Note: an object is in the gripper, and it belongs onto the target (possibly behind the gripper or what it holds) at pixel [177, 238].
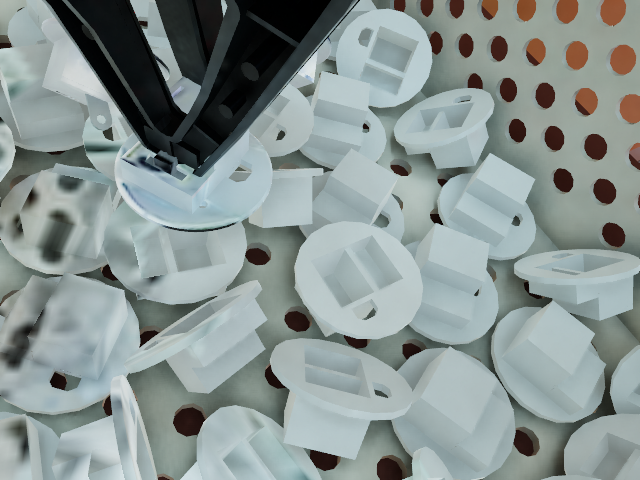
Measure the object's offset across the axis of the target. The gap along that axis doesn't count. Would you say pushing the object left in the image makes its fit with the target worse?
No

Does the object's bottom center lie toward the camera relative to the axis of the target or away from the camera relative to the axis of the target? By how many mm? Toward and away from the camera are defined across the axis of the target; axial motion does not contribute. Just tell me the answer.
5.0 mm away

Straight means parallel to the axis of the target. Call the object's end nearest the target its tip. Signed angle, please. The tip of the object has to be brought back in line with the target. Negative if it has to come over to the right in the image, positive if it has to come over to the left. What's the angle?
4°

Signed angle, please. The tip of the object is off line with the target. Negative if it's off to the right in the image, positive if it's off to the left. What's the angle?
-4°
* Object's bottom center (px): (195, 175)
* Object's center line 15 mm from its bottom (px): (195, 125)
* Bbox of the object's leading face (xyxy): [116, 122, 270, 236]
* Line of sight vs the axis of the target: 34°
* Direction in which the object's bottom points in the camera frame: [-0.17, 0.58, 0.80]
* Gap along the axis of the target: 18.4 mm
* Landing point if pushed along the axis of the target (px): (190, 223)
